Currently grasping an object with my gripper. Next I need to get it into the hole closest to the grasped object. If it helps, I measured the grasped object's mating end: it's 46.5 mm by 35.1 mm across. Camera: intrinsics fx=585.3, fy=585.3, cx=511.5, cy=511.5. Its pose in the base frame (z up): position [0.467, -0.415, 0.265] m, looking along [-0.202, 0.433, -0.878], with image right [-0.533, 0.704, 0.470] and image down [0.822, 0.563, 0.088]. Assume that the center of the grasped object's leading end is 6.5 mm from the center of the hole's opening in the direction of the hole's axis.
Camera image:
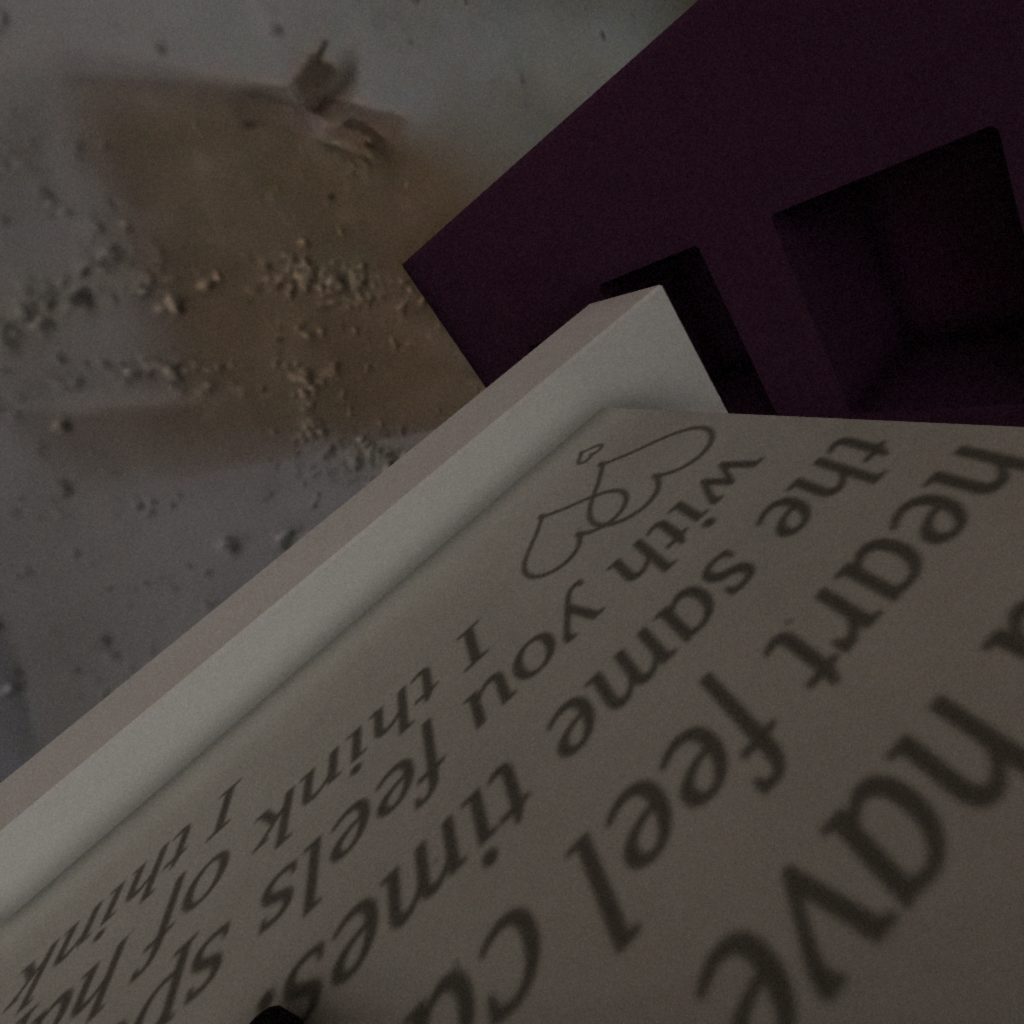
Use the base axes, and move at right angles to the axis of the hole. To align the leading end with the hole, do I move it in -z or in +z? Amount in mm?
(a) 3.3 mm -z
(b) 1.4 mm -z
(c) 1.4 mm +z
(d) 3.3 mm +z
d
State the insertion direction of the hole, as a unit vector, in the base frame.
[-0.97, 0.24, 0.00]
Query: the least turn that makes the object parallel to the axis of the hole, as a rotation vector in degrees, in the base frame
[-2, -8, 0]
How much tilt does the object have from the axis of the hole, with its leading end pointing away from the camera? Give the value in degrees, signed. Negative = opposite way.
-7
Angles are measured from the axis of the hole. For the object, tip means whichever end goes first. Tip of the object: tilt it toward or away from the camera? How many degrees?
Away, 7°
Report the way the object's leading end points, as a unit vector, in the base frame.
[-0.96, 0.23, 0.14]
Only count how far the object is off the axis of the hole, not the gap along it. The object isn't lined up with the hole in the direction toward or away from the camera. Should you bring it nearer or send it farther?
Nearer
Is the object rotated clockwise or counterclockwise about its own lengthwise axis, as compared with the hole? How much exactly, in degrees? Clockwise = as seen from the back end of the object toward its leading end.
0°
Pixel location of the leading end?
(662, 366)
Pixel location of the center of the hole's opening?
(683, 348)
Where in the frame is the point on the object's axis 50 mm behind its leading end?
(532, 479)
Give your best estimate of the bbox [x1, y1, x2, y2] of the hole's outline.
[597, 244, 778, 423]
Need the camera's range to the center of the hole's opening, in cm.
17.6 cm
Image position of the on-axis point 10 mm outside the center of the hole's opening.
(661, 369)
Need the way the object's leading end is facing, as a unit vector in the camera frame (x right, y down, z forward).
[0.74, -0.65, 0.17]
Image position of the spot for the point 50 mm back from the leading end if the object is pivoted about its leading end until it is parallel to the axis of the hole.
(543, 480)
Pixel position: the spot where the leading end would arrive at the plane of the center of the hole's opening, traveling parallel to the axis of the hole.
(676, 352)
